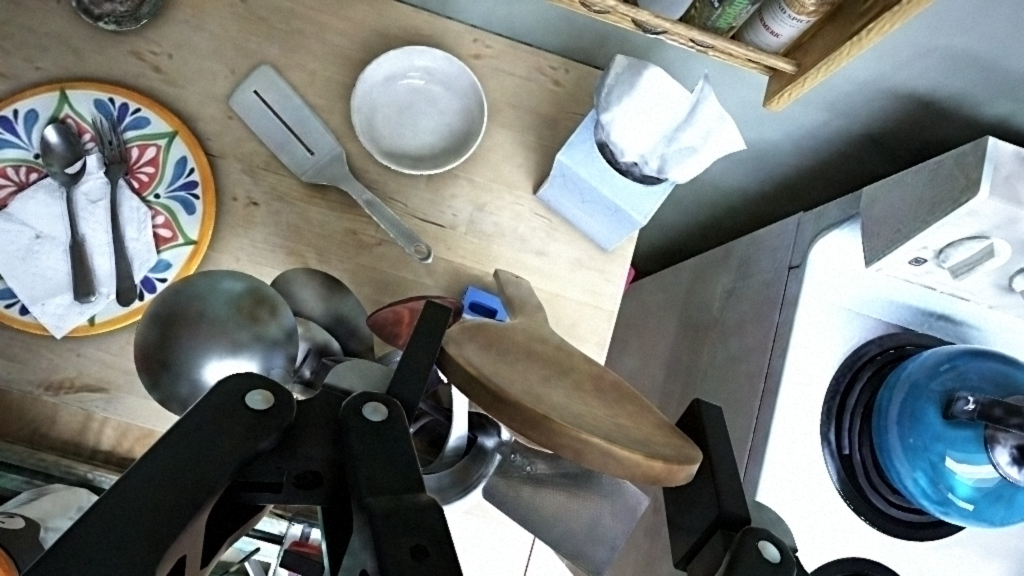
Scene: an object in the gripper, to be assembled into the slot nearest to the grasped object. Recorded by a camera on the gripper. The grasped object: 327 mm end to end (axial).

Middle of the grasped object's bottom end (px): (511, 278)
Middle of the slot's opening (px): (482, 309)
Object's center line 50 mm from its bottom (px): (515, 286)
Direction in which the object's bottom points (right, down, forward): [-0.05, -0.11, 0.99]
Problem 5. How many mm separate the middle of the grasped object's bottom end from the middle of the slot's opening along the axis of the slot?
Unclear from nearly end-on: about 185 to 252 mm. A look from the side would settle it.
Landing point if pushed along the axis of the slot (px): (482, 309)
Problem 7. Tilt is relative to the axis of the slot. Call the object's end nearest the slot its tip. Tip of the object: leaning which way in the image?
Right
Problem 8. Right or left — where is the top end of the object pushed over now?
It is pushed over to the left.
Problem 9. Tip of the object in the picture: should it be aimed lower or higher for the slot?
lower
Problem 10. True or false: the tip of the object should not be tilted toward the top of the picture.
True
